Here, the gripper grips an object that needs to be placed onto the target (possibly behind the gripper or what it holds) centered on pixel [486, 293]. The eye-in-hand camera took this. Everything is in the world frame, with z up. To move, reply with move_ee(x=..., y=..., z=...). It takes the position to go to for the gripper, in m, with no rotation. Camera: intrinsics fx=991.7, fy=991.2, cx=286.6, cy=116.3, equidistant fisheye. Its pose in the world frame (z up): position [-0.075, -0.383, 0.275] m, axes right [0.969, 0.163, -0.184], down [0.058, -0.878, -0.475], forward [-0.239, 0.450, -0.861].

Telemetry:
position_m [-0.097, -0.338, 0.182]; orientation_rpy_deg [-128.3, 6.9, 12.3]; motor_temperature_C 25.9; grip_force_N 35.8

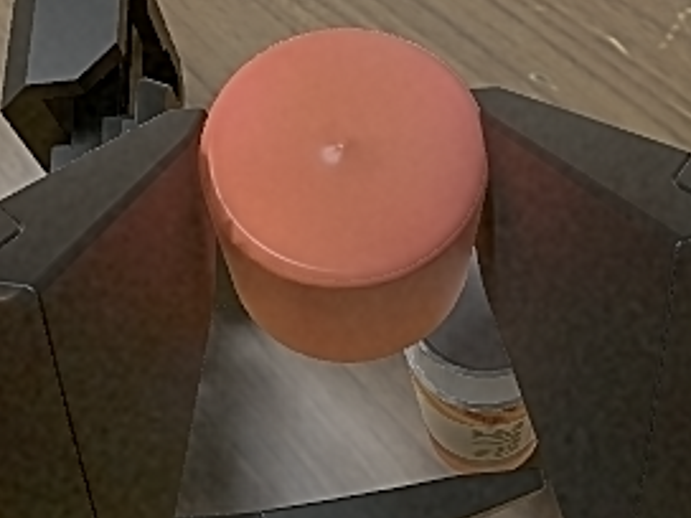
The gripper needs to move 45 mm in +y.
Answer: move_ee(x=-0.097, y=-0.293, z=0.182)
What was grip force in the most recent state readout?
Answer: 35.8 N
